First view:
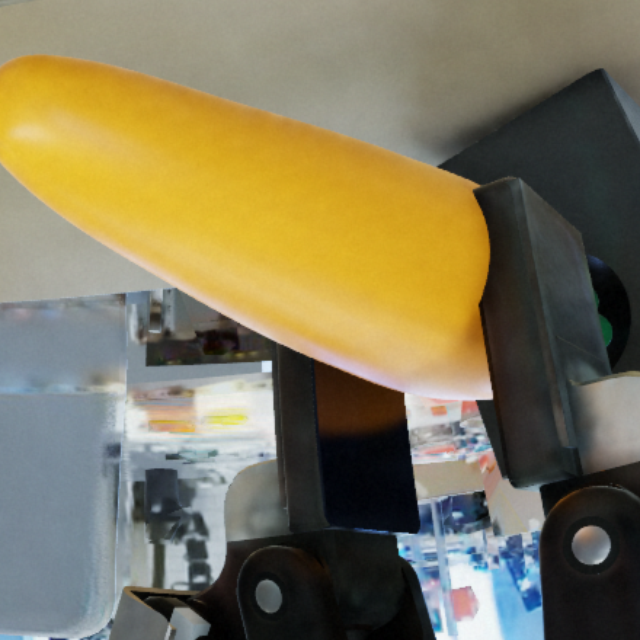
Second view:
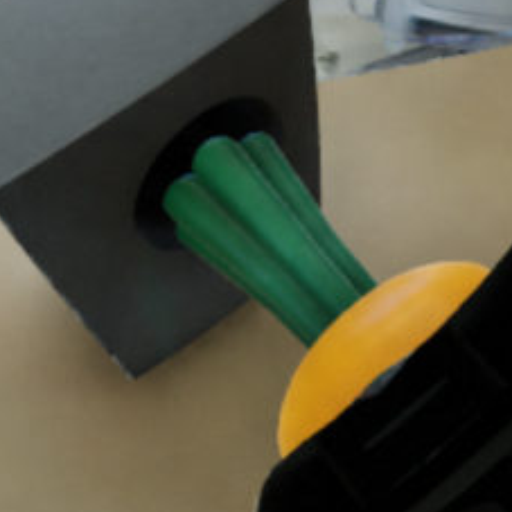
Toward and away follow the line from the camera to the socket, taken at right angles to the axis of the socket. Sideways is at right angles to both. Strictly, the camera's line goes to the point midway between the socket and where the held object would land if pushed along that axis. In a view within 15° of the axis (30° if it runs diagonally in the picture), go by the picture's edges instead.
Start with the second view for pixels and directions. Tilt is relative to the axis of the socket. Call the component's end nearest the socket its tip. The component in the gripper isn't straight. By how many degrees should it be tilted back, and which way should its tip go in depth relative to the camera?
7°, tip toward the camera
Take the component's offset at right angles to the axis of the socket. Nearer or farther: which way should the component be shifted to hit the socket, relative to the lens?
Farther
